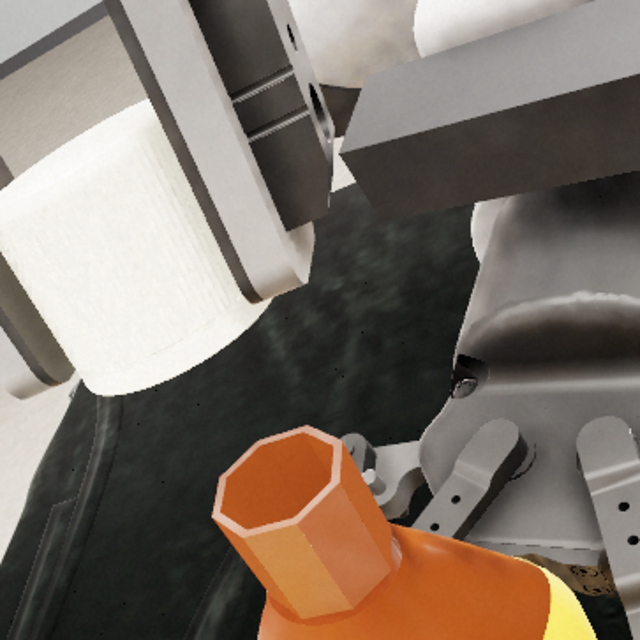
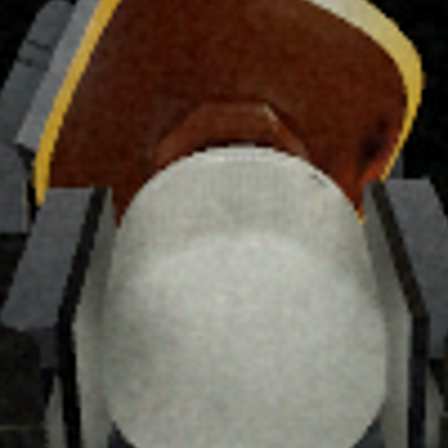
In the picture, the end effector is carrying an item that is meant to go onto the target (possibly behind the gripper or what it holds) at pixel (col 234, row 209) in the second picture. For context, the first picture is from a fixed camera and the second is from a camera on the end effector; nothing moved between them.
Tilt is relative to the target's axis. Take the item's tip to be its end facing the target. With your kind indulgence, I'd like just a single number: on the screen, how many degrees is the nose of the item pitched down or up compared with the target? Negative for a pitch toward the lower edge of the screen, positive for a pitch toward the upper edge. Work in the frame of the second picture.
+8°
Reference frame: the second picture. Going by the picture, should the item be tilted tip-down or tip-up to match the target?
tip-down
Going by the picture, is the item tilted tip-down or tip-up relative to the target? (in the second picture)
tip-up
